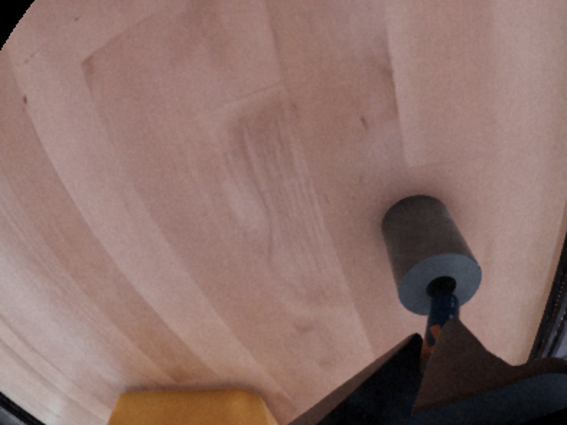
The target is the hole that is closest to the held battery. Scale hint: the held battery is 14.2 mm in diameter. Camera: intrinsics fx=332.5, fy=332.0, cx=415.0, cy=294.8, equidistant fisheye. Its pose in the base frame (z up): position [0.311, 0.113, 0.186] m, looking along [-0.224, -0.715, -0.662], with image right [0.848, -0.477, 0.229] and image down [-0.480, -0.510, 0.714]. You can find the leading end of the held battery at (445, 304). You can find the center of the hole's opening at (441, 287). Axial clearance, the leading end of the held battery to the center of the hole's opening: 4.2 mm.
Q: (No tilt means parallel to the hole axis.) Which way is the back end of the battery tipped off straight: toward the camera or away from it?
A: The back end is tipped toward the camera.
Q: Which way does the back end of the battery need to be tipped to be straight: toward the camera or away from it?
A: The back end needs to be tipped away from the camera.
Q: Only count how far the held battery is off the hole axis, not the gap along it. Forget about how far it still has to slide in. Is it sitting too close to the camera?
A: No
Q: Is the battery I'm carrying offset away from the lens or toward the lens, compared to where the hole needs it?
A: It's offset away from the lens.
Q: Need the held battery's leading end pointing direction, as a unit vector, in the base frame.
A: [0.12, -0.48, -0.87]
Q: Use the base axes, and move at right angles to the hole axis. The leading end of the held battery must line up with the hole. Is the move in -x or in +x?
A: +x
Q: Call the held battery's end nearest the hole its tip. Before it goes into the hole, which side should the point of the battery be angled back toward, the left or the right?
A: It should be angled back toward the left.
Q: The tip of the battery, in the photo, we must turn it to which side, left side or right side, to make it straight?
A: left
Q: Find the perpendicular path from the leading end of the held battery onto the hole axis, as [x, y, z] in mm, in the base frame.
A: [2.9, 7.4, 0.0]
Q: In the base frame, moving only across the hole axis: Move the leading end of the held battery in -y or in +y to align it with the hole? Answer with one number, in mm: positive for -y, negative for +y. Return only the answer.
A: -7
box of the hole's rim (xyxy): [426, 275, 456, 298]
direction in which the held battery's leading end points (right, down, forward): [0.13, -0.43, 0.89]
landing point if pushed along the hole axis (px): (442, 298)
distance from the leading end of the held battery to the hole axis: 8 mm
